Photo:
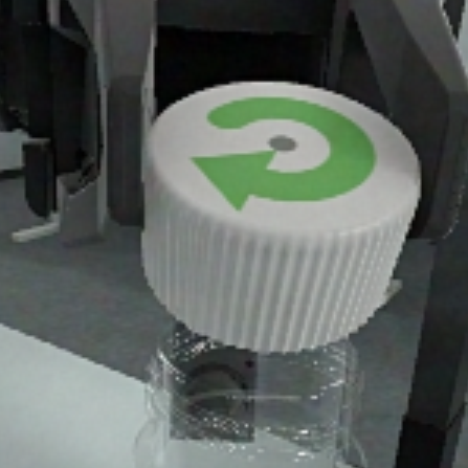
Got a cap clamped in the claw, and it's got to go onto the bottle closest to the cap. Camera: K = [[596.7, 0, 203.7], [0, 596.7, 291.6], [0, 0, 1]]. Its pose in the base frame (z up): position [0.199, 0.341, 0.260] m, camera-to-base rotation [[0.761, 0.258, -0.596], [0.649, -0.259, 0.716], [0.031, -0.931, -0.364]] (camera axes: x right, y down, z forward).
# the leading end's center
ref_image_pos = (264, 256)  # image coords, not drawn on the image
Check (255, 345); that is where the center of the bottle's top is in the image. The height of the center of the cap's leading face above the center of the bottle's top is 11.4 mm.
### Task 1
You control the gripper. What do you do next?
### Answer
Swing the cap's top 4° left and 25° farther from the camera, pivoting on its leading end. Move the cap 3.2 mm closer to the camera. Then guide it straight on.
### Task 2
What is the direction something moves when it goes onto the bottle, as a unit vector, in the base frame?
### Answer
[0.00, 0.00, -1.00]
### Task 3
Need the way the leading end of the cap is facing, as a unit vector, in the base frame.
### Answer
[-0.29, 0.32, -0.90]
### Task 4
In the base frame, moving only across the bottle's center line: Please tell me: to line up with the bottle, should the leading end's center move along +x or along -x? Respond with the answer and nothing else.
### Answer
+x
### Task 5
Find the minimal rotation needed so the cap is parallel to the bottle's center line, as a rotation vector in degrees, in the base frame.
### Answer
[-19, -17, 0]
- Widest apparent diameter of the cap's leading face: 245 px
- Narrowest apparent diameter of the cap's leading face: 167 px
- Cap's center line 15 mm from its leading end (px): (279, 159)
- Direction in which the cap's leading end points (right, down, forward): [-0.04, 0.68, 0.73]
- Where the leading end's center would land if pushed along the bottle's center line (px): (258, 335)
